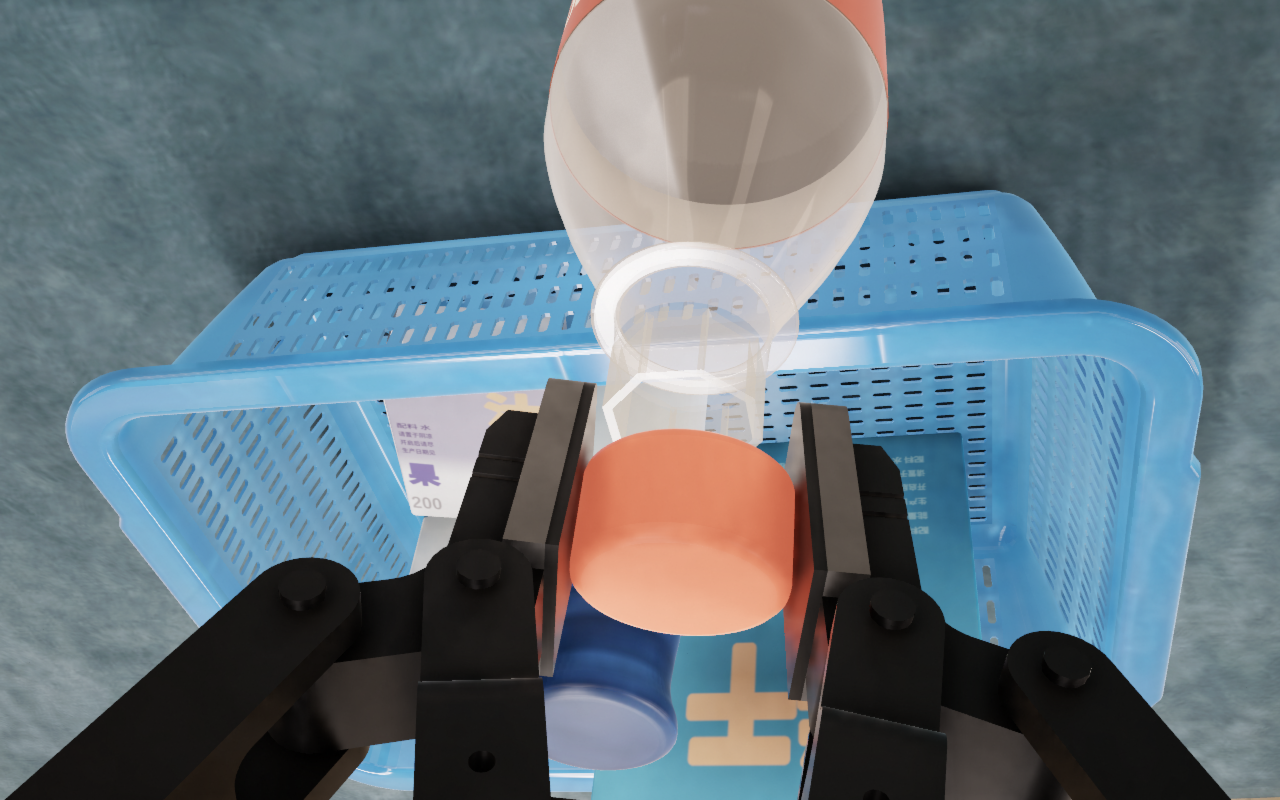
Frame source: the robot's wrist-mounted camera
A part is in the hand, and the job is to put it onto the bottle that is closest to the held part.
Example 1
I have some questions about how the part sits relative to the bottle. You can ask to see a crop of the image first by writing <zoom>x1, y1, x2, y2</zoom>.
<zoom>490, 250, 890, 650</zoom>
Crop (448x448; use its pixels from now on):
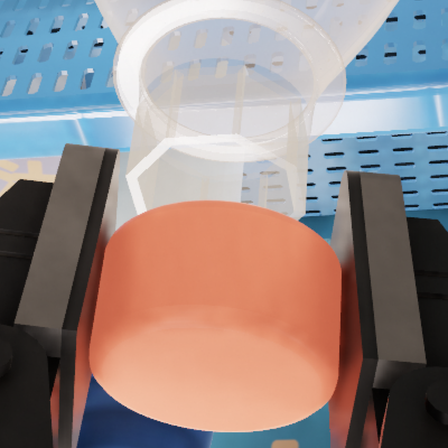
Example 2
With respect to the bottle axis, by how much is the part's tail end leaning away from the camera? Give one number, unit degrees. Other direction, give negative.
7
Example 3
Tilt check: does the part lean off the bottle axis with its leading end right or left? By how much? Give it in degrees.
0°
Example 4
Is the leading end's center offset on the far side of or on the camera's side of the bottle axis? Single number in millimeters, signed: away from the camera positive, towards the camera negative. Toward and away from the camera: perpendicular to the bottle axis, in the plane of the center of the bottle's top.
-3
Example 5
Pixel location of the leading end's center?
(223, 261)
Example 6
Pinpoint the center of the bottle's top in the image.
(216, 196)
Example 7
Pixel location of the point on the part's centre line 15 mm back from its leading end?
(212, 369)
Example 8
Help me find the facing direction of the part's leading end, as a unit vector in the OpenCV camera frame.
[0.10, -0.81, 0.58]
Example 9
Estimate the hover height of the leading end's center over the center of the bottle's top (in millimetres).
13 mm
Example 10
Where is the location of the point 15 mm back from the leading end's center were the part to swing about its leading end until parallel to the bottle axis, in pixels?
(214, 361)
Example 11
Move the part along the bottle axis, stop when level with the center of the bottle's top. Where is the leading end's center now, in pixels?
(230, 180)
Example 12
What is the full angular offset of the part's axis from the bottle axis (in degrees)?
7°
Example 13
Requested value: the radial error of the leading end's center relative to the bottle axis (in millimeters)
4 mm
